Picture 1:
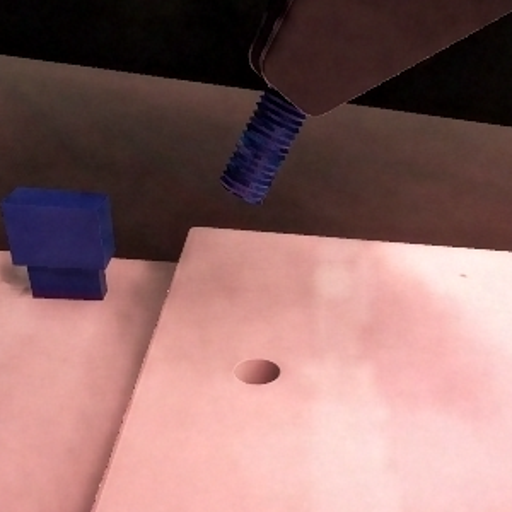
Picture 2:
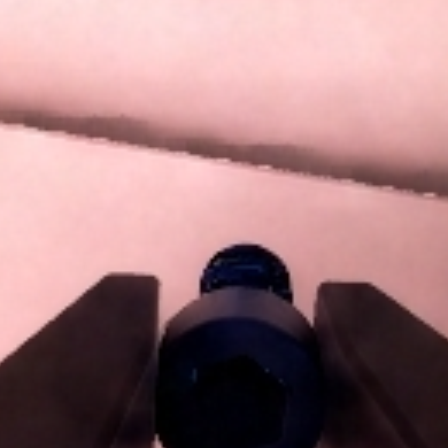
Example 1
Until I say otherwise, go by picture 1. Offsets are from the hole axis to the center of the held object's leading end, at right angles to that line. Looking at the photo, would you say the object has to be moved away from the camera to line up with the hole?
No
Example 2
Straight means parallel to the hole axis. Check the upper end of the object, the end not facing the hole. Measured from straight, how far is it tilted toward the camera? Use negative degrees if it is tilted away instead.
-2.6°
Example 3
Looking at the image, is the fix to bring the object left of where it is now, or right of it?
The fix is to bring it right.
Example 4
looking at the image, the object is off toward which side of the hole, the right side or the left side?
the left side
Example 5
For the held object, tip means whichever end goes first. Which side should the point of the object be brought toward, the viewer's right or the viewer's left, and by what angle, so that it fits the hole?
The viewer's right, 23.4°
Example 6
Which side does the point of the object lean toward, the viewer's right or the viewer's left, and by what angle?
The viewer's left, 23.4°
